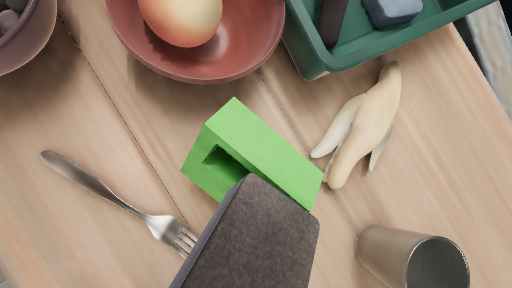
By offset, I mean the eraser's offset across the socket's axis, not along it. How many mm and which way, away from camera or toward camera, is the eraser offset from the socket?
8 mm toward the camera.
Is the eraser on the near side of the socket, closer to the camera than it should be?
Yes
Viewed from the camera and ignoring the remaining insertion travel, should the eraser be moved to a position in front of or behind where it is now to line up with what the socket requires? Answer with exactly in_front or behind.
behind
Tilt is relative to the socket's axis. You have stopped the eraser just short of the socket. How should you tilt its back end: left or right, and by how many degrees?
Left, 4°
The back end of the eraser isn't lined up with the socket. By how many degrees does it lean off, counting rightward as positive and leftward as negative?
+4°
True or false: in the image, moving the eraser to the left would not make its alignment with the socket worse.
True
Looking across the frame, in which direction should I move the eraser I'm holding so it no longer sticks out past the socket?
To the left.
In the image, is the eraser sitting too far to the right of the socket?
Yes
